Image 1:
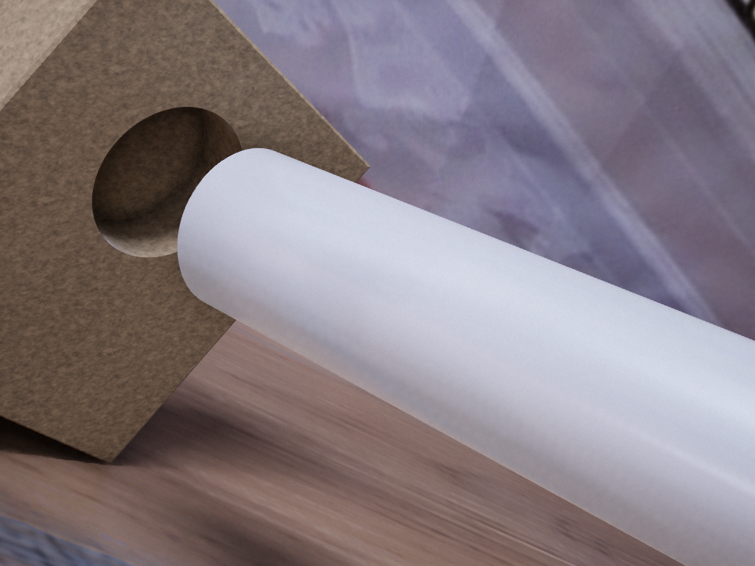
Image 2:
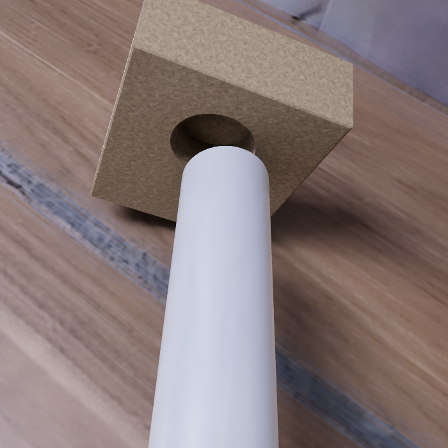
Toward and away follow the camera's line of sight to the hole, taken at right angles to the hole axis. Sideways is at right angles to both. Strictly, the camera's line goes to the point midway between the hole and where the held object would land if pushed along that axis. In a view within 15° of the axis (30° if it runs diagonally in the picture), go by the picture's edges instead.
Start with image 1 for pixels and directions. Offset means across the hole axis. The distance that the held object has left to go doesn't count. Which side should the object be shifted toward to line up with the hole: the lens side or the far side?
the lens side
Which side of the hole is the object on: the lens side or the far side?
the far side
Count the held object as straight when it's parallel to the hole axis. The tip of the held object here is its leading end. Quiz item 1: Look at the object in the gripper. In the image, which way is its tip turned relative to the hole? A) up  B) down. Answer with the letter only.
B
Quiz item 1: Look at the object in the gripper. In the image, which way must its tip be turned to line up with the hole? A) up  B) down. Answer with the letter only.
A
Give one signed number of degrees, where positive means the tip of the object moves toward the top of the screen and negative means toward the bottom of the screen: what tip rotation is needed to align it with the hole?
13
